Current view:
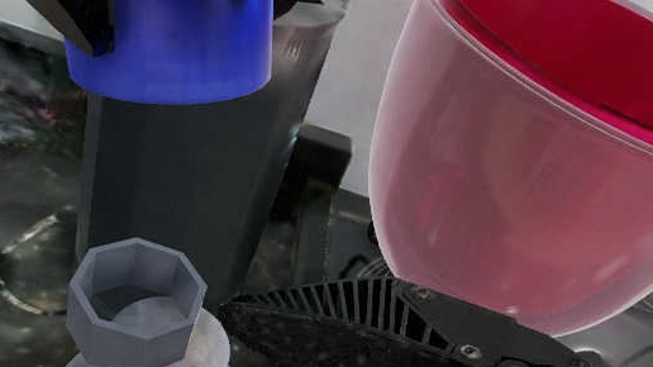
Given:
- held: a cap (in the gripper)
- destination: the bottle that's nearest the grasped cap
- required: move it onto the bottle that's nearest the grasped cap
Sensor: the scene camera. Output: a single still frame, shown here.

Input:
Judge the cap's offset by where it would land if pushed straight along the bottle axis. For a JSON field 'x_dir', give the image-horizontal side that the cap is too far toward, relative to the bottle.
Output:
left
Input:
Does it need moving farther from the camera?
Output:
No.
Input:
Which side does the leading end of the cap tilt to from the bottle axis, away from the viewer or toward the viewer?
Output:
toward
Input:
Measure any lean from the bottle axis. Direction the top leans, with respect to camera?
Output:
Away from the camera.
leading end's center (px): x=173, y=73
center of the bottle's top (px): x=141, y=285
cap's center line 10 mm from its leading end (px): x=169, y=3
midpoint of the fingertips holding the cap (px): x=164, y=45
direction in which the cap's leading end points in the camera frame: [-0.06, 0.83, 0.55]
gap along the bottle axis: 38 mm
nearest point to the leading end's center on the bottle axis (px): x=176, y=111
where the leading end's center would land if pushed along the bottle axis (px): x=140, y=246
